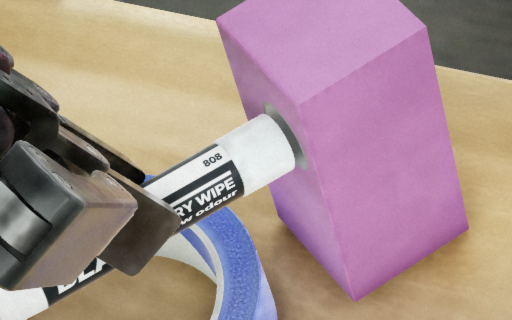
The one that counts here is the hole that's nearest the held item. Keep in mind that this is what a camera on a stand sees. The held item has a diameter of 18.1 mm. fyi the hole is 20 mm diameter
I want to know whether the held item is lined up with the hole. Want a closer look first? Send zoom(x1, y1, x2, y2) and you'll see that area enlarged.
zoom(150, 50, 330, 230)
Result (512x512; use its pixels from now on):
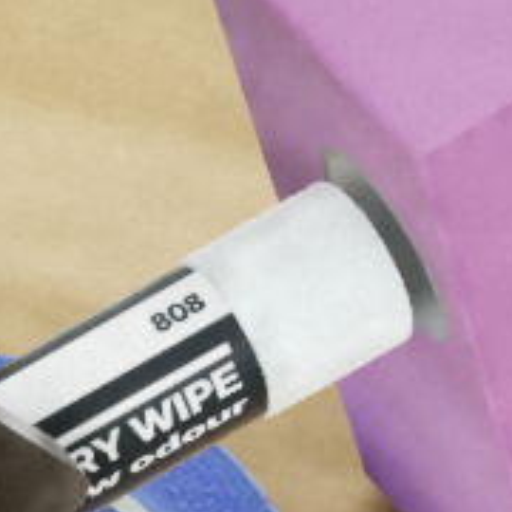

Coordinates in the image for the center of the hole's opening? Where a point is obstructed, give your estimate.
(384, 244)

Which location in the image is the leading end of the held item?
(363, 259)

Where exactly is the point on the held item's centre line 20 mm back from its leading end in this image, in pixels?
(196, 355)

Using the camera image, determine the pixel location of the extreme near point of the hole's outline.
(404, 232)

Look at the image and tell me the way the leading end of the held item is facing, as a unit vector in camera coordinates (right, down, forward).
[0.83, -0.48, 0.28]

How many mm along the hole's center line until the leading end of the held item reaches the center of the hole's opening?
2.6 mm

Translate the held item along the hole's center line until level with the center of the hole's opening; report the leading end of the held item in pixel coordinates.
(385, 246)

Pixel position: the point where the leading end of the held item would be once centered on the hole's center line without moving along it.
(363, 257)

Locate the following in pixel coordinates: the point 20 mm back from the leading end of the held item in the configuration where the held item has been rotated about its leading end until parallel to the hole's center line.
(197, 363)

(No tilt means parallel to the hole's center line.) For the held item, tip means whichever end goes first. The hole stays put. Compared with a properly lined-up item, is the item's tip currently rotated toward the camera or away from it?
The tip is rotated 4° away from the camera.

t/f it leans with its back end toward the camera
true

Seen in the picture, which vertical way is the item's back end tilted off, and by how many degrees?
Up, 2°
